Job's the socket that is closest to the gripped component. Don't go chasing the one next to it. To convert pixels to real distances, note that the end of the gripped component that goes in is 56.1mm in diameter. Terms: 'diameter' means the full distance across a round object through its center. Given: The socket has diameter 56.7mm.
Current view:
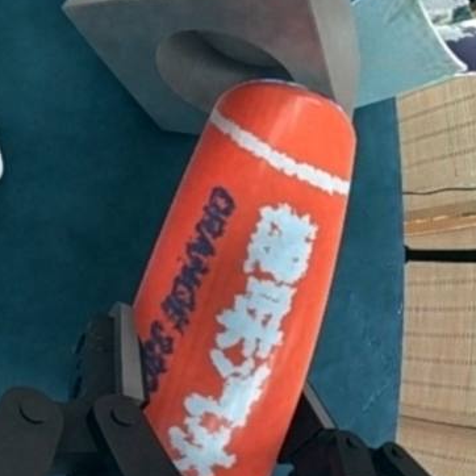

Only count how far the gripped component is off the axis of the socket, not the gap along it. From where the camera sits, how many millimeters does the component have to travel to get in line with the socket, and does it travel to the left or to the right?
26.7 mm, to the left

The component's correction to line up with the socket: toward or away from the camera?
Toward
